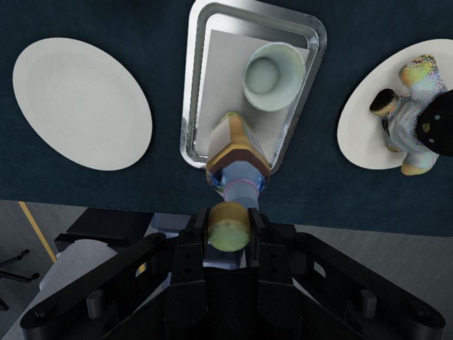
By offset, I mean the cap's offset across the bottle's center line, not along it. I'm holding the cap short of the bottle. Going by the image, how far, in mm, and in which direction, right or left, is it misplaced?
12.6 mm, left
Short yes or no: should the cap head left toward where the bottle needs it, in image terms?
No
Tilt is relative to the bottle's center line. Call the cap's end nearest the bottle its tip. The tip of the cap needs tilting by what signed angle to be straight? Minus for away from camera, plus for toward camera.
+4°
